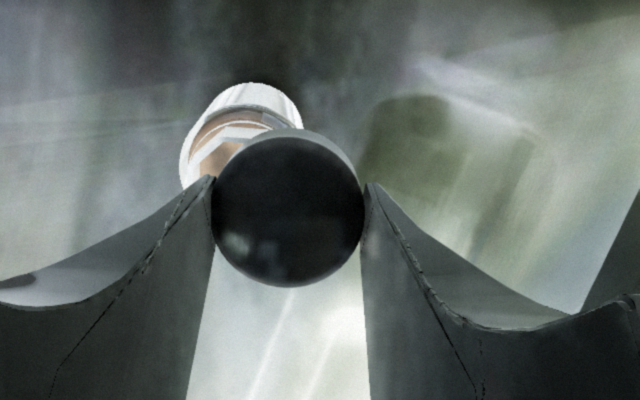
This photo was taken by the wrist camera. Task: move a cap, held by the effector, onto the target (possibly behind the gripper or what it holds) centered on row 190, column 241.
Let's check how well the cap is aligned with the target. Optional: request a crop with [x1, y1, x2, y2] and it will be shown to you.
[120, 0, 490, 370]
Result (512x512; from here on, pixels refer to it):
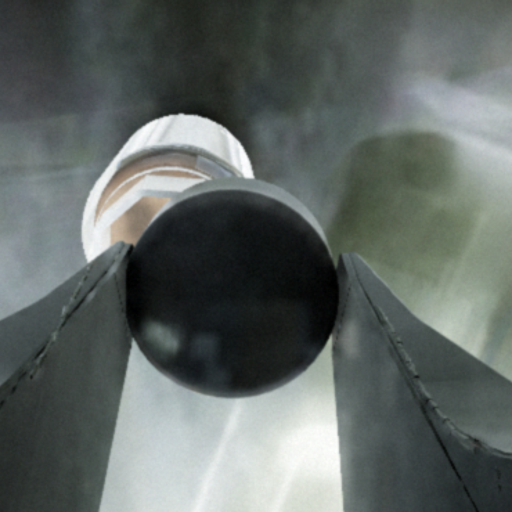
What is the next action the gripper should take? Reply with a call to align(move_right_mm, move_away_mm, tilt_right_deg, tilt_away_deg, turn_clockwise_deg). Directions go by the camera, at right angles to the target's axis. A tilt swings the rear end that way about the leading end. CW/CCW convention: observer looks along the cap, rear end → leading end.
align(-12.9, 0.9, 4, 4, 0)
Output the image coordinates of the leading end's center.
(235, 274)
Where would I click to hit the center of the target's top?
(168, 263)
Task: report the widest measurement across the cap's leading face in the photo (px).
196 px
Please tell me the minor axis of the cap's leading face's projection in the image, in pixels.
189 px
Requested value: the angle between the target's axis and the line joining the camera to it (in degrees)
16.1°
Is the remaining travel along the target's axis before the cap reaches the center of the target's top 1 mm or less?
No
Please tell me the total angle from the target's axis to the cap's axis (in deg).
5.3°
